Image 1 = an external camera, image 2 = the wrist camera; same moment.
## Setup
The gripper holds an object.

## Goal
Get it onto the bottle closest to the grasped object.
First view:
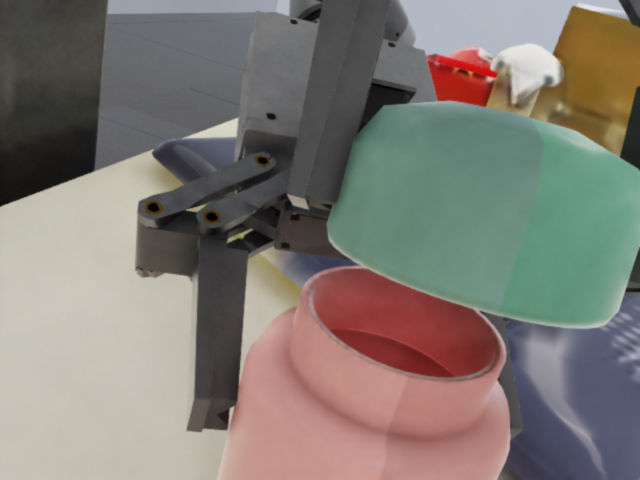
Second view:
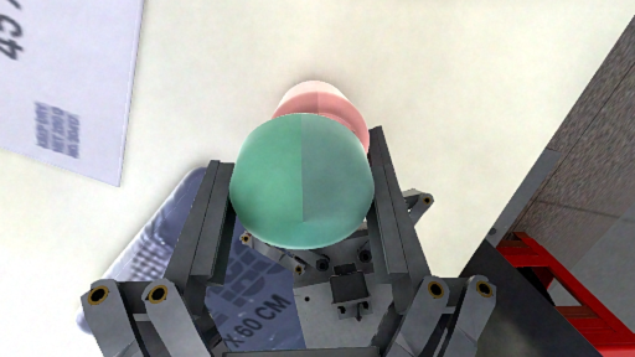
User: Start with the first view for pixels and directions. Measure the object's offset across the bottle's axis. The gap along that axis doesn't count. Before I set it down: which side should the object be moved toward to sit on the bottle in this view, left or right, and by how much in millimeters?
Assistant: Left, 10.0 millimeters

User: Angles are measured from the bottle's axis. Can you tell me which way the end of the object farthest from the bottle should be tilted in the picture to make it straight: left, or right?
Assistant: Right

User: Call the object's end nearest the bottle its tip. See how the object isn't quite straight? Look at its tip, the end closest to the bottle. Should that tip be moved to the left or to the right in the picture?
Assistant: Left

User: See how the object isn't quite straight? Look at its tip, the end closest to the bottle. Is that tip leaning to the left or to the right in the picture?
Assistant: Right

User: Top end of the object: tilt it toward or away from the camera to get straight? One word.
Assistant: toward
